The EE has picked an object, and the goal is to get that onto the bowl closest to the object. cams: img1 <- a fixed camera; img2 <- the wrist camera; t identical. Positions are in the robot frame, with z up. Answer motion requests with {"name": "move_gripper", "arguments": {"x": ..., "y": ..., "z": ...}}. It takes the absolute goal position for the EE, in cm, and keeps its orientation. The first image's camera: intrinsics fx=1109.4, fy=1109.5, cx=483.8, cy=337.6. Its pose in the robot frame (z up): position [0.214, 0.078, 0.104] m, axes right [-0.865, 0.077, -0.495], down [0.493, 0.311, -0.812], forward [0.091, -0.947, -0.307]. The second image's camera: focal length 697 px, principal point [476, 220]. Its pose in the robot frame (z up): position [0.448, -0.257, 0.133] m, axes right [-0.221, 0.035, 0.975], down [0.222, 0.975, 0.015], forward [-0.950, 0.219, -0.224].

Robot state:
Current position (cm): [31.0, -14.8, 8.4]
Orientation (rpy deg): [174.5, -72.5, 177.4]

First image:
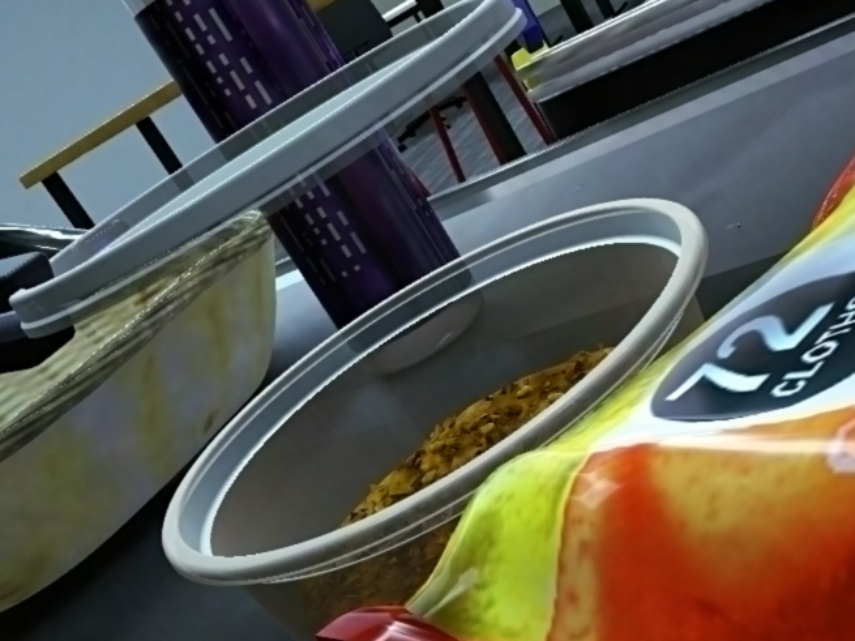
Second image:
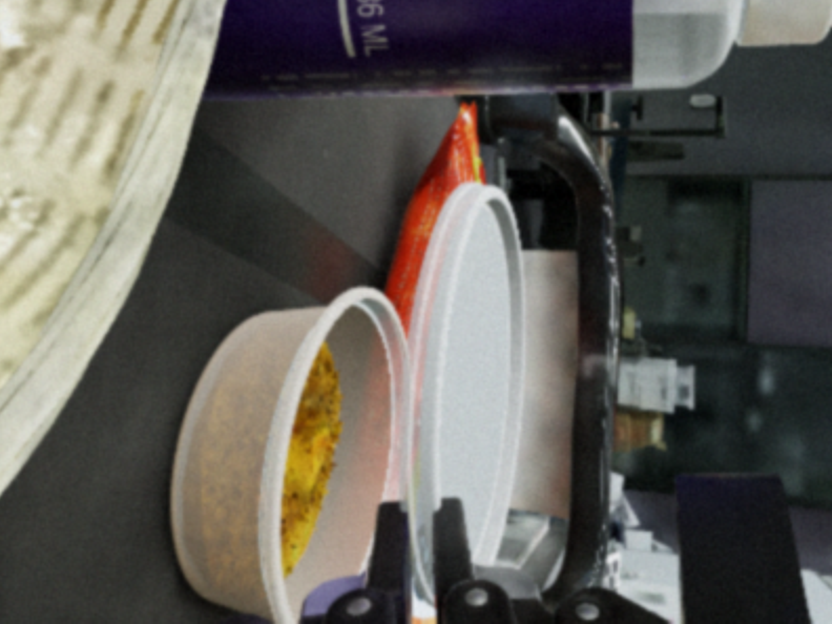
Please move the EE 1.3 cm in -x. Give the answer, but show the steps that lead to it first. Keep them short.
Now at [31.0, -14.8, 8.4]
Move by [-1.3, 0.0, 0.0]
x: 31.0 - 1.3 = 29.7
y: -14.8 + 0.0 = -14.8
z: 8.4 + 0.0 = 8.4
Answer: {"name": "move_gripper", "arguments": {"x": 29.7, "y": -14.8, "z": 8.4}}
